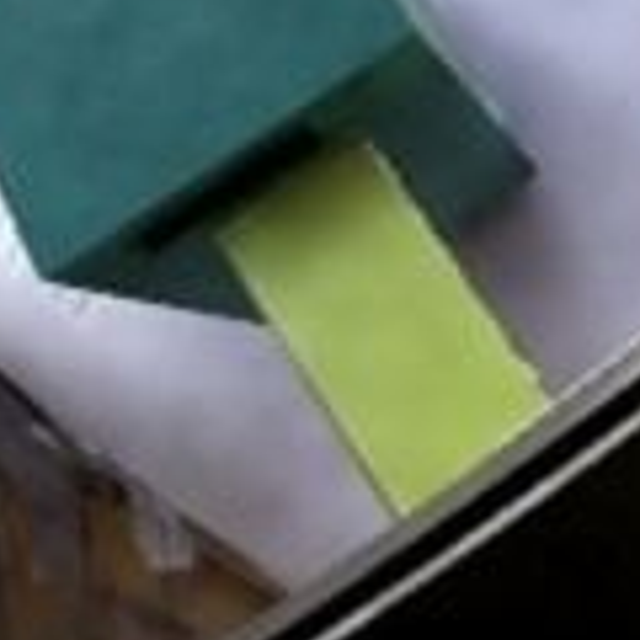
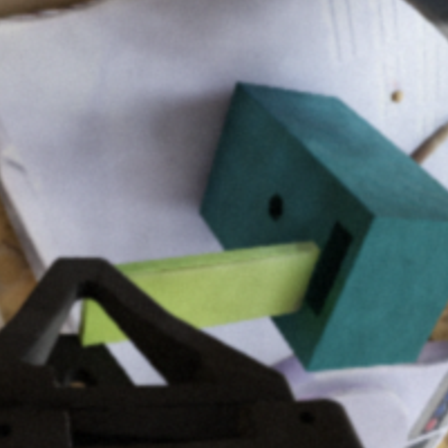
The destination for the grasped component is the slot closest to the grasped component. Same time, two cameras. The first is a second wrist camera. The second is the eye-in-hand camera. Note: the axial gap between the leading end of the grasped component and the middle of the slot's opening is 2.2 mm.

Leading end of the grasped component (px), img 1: (289, 185)
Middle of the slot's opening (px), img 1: (223, 193)
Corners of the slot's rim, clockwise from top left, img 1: (117, 247), (304, 123), (328, 139), (150, 256)
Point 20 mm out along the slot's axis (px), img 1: (291, 317)
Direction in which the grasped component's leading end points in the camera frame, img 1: [-0.53, -0.74, 0.43]
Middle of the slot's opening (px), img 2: (327, 269)
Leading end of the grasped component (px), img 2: (305, 276)
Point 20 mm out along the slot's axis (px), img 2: (274, 269)
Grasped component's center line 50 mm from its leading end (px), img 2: (167, 297)
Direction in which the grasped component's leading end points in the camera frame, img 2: [0.87, -0.13, 0.48]
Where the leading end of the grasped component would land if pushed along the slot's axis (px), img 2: (310, 276)
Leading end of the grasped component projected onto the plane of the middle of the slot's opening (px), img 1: (282, 172)

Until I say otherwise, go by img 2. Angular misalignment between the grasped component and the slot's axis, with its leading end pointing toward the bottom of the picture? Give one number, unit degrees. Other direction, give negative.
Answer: -7

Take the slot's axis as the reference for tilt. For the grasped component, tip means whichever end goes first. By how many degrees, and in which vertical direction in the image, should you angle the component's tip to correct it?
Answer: 7° down

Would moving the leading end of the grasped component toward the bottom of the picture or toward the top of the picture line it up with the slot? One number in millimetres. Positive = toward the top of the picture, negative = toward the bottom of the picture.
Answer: 2.4

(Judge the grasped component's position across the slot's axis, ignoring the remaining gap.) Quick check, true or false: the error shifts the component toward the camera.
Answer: False

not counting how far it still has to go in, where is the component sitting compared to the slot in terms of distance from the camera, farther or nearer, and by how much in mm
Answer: farther, 9.2 mm

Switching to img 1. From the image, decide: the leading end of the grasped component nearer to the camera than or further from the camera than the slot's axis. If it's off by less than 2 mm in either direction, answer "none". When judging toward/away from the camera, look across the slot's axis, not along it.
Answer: Further

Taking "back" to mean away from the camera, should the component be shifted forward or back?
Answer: forward
